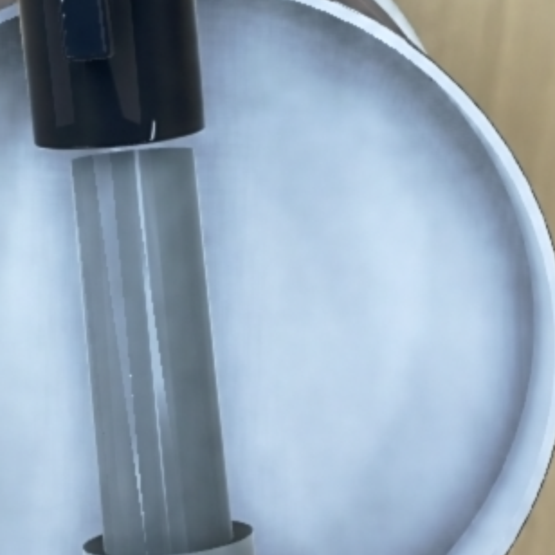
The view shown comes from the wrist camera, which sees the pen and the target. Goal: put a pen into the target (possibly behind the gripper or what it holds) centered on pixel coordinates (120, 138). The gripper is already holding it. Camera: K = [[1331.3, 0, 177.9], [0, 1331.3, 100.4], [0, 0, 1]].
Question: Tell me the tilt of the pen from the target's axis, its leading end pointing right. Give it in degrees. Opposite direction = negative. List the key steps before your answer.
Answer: Leading end at [132, 155]
20 mm back along its center line: [158, 439]
If it were straight, that would be at [158, 427]
The difference has a component of 1.4 px left
At about 14.03 px/mm, that's 1.4 / 14.03 = 0.1 mm
Its rear end leans asin(0.1 / 20) = 0° that way
Answer: 0
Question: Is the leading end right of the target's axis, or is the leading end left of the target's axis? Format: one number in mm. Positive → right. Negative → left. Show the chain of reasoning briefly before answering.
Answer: Leading end at [132, 155], target at [120, 138]
Gap along the axis ≈ 1.3 mm
Pushed straight in, it lands at [130, 137]
Its miss has a component of 9.8 px right
Scale that way ≈ 13.97 px/mm
Offset = 9.8 / 13.97 = 0.7 mm
Answer: 0.7
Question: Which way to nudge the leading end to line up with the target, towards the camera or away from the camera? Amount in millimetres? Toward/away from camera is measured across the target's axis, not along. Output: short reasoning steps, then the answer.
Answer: Leading end at [132, 155], target at [120, 138]
Gap along the axis ≈ 1.3 mm
Pushed straight in, it lands at [130, 137]
Its miss has a component of 0.1 px towards the camera
Scale that way ≈ 1.38 px/mm
Offset = 0.1 / 1.38 = 0.1 mm
Answer: away, 0.1 mm
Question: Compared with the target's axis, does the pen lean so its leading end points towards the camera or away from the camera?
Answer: away
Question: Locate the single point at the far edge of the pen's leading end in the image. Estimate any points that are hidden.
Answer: [132, 160]
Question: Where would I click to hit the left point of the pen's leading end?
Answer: [69, 161]
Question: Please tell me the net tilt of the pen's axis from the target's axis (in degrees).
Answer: 11°
